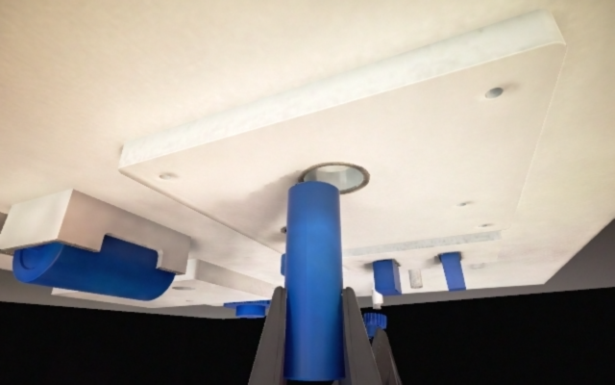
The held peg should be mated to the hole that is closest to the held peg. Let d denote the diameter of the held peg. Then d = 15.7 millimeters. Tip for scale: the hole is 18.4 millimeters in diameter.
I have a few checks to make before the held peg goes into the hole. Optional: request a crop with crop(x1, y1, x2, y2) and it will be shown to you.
crop(110, 45, 450, 385)
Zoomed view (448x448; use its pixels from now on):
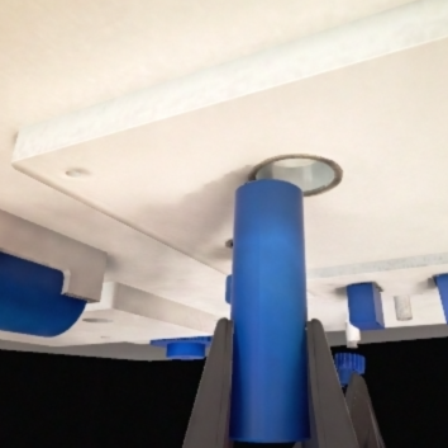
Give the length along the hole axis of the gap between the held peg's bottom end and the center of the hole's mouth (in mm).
4.8 mm
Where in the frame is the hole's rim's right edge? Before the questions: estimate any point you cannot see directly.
x=334, y=176
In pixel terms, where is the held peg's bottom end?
x=268, y=193
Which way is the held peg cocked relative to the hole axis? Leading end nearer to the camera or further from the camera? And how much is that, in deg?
Nearer, 1°
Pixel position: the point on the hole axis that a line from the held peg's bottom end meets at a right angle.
x=295, y=196
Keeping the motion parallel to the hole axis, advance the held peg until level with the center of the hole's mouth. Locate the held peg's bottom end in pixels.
x=268, y=174
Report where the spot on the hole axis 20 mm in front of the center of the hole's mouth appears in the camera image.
x=297, y=259
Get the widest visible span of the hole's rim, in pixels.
79 px
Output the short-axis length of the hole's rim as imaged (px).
36 px
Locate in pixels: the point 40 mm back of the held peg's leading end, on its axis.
x=268, y=383
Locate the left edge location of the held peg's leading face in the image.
x=234, y=193
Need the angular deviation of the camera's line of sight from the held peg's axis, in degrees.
65°
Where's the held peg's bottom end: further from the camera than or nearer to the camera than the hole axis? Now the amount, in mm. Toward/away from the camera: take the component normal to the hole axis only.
Nearer, 1.9 mm
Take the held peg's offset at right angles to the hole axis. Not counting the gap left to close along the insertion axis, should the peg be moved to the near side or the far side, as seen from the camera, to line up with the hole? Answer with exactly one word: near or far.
far
